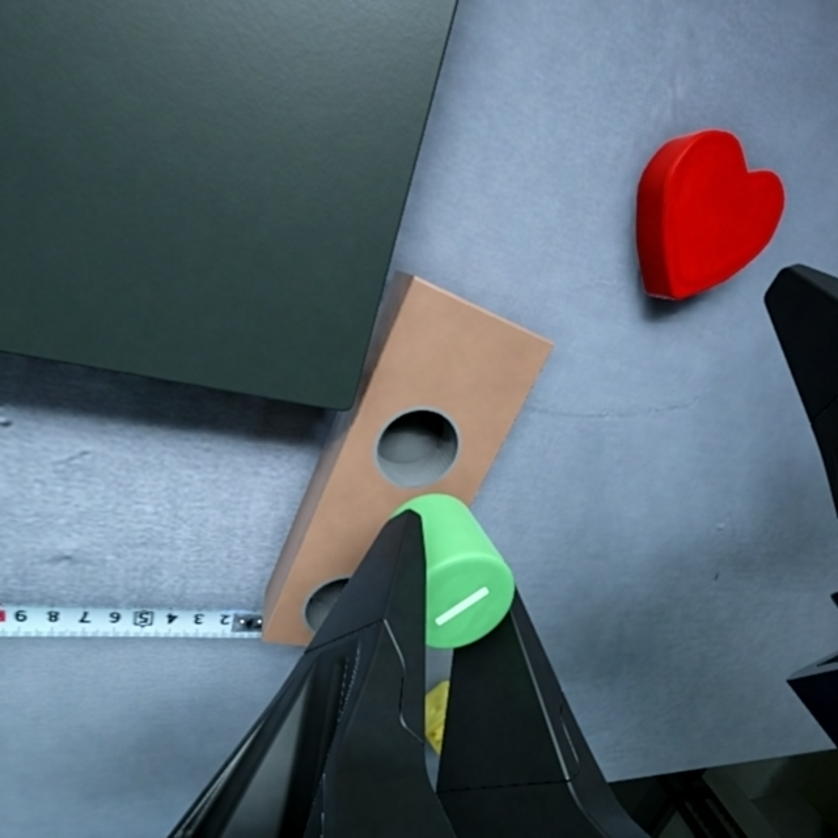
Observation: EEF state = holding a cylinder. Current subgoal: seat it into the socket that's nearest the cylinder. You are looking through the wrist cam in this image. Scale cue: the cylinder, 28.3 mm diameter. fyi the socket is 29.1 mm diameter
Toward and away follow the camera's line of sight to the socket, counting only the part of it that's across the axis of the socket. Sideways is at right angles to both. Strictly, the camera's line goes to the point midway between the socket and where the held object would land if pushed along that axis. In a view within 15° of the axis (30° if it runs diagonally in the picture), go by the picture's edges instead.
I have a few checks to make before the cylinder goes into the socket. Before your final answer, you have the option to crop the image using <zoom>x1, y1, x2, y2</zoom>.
<zoom>250, 330, 560, 640</zoom>
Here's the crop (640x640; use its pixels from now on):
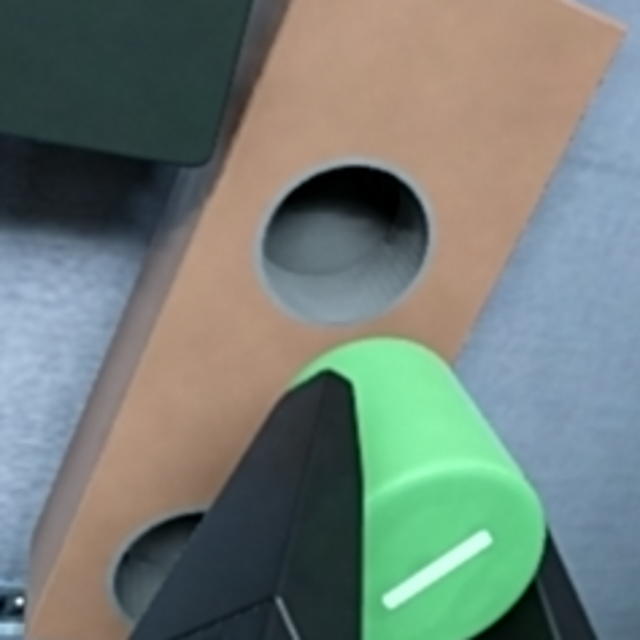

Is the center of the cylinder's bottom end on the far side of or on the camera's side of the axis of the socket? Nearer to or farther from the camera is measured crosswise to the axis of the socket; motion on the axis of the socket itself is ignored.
Far side

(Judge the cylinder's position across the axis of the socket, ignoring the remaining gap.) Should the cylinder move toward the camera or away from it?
toward

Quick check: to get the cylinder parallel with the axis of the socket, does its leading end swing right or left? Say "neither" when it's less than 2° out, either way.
neither

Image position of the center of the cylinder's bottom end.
(364, 421)

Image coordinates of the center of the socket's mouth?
(347, 245)

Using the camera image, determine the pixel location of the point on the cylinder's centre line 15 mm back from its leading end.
(398, 491)

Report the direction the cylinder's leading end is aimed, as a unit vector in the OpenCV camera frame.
[-0.28, -0.36, 0.89]

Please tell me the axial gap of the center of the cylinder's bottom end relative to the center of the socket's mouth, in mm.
30.3

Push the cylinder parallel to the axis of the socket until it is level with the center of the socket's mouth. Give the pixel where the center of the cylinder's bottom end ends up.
(316, 315)

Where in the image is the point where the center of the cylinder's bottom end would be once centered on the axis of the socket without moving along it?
(402, 339)

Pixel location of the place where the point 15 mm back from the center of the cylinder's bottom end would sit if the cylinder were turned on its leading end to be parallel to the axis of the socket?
(396, 492)
